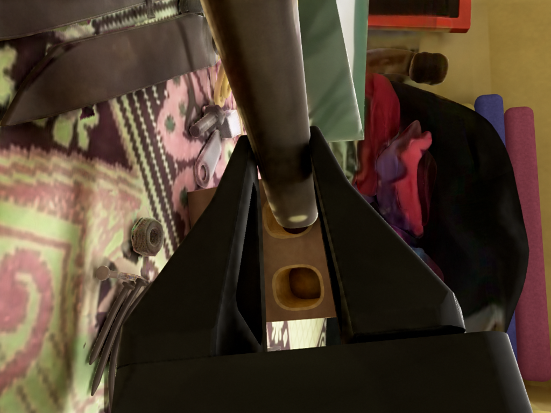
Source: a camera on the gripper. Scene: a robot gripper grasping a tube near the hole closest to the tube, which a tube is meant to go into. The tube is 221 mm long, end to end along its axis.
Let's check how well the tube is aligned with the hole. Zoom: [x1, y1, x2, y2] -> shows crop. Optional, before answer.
[200, 120, 350, 270]
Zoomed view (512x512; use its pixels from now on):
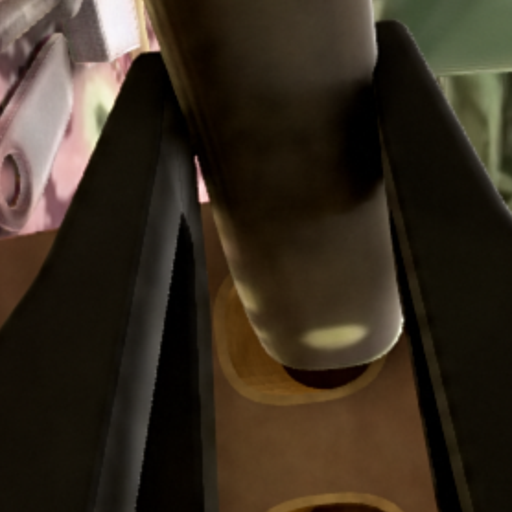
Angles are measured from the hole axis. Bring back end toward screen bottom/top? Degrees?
Toward screen bottom, 19°
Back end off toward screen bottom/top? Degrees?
Toward screen top, 19°
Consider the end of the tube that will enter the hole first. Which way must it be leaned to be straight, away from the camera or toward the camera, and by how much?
Toward the camera, 10°
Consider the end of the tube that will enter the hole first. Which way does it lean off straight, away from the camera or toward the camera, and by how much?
Away from the camera, 10°
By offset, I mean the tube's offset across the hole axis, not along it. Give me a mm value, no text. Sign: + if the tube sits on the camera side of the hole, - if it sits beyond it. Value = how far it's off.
4.7
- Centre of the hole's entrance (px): [299, 326]
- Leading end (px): [329, 314]
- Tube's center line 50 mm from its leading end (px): [291, 140]
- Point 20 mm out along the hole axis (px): [252, 325]
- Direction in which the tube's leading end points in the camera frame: [0.12, 0.35, 0.93]
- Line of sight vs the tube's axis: 20 deg
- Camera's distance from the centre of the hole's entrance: 20.4 cm
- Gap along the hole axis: 2.9 mm
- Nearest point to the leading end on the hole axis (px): [293, 326]
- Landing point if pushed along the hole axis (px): [335, 314]
